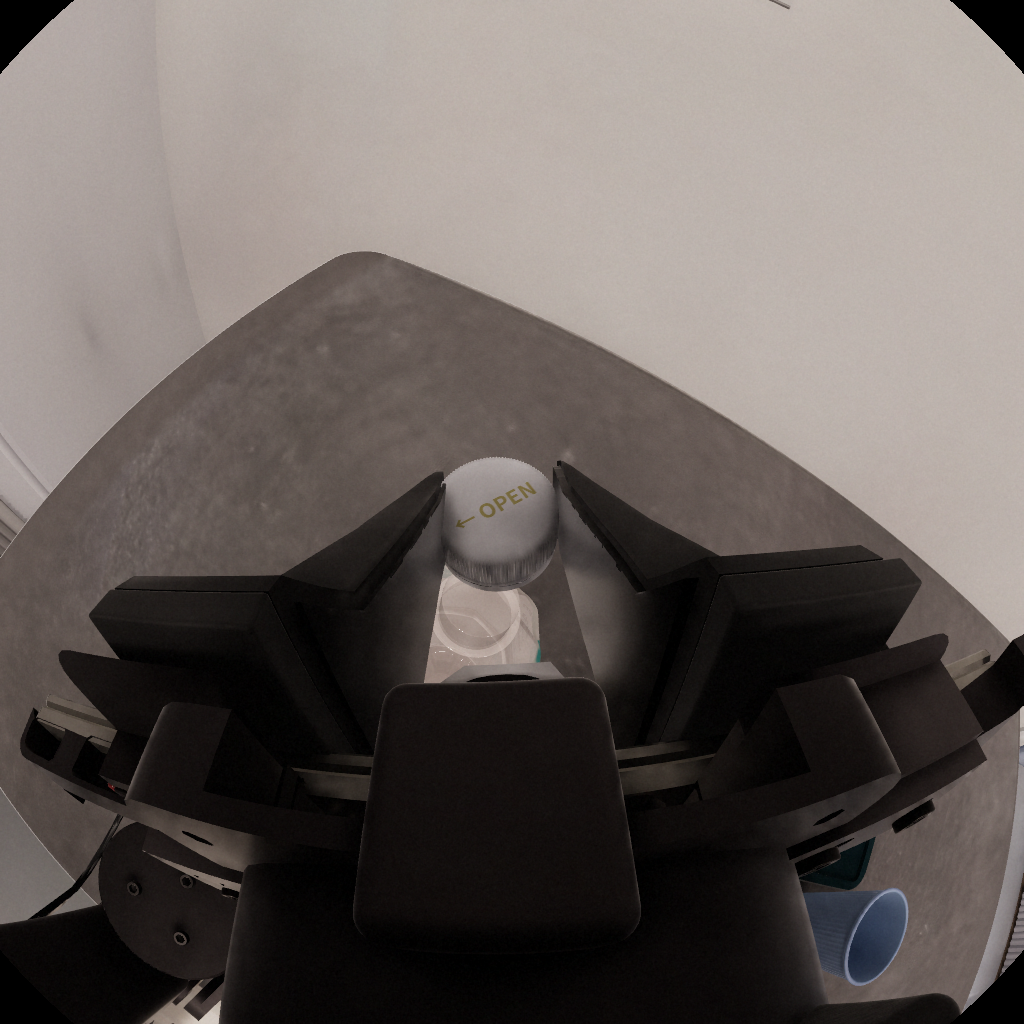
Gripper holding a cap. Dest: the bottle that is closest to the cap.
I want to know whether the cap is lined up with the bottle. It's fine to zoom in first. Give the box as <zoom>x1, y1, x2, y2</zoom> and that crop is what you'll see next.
<zoom>350, 470, 630, 750</zoom>
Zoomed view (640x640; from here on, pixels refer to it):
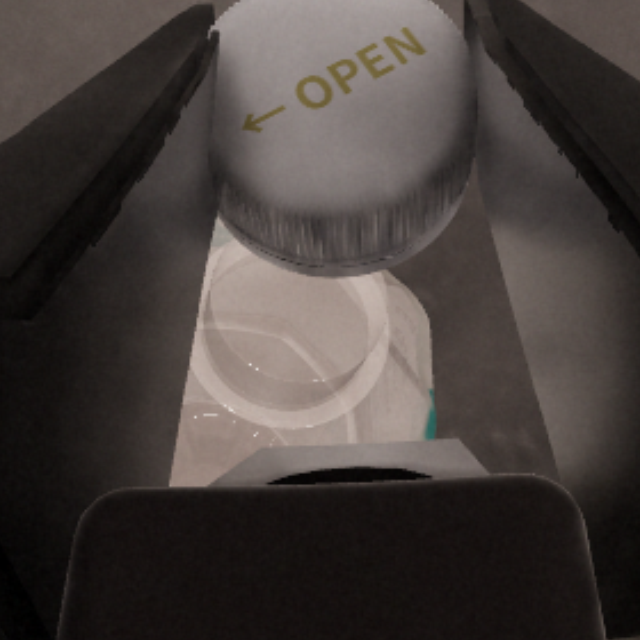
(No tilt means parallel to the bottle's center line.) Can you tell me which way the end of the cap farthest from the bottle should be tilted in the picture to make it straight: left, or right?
Right
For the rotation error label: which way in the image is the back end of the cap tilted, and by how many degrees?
Left, 13°
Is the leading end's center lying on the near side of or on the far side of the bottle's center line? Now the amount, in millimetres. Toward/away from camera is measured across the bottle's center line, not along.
far side, 5.1 mm
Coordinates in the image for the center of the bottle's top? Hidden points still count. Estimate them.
[300, 295]
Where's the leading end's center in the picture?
[336, 155]
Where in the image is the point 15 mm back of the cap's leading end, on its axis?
[330, 81]
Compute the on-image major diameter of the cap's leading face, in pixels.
267 px
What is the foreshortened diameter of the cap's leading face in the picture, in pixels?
232 px
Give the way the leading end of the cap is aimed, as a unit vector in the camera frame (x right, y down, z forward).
[0.02, 0.54, 0.84]
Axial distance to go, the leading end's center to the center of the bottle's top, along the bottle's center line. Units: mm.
31.4 mm
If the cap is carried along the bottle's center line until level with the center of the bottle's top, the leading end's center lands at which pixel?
[297, 257]
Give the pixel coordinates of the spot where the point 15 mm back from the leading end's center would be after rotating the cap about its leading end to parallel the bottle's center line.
[363, 87]
